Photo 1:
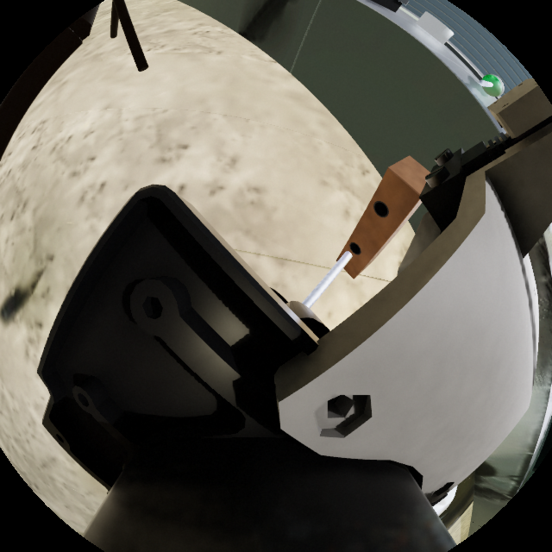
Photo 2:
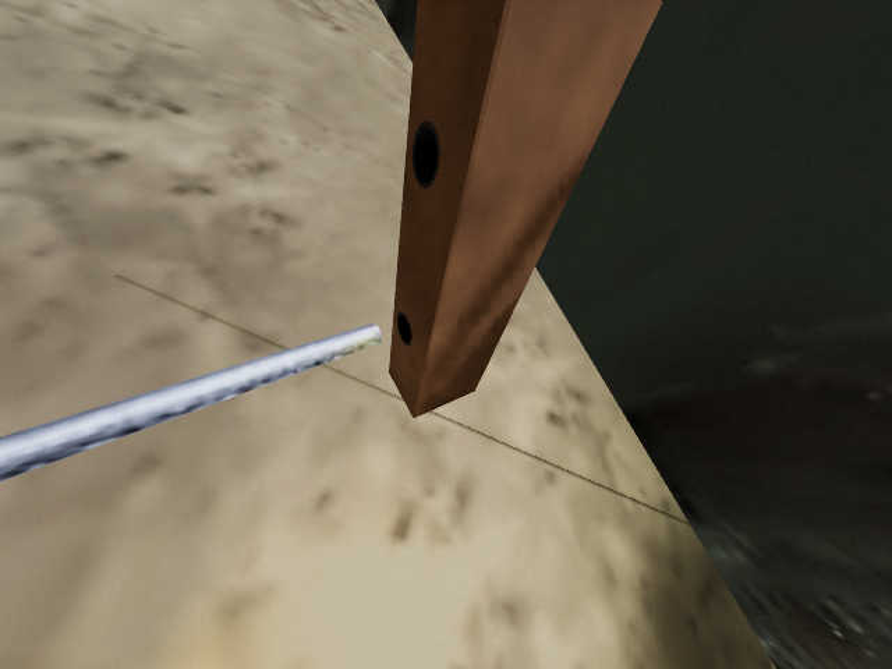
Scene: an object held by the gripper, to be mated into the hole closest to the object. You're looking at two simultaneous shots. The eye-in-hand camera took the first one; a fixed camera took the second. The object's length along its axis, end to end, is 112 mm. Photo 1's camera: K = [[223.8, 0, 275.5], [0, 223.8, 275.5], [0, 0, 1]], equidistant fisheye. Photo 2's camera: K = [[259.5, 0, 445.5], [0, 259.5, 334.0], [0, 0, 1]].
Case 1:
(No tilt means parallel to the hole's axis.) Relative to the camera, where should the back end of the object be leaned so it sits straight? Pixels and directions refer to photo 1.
Away from the camera
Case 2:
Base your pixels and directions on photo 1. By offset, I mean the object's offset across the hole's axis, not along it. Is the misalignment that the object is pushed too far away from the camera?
No
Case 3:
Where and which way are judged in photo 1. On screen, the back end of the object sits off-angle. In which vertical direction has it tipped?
Down
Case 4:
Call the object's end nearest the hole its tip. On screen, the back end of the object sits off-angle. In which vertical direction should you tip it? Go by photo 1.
Up
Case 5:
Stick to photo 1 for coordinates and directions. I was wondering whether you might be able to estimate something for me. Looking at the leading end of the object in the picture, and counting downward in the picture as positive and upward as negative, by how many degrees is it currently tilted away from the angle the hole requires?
-9°
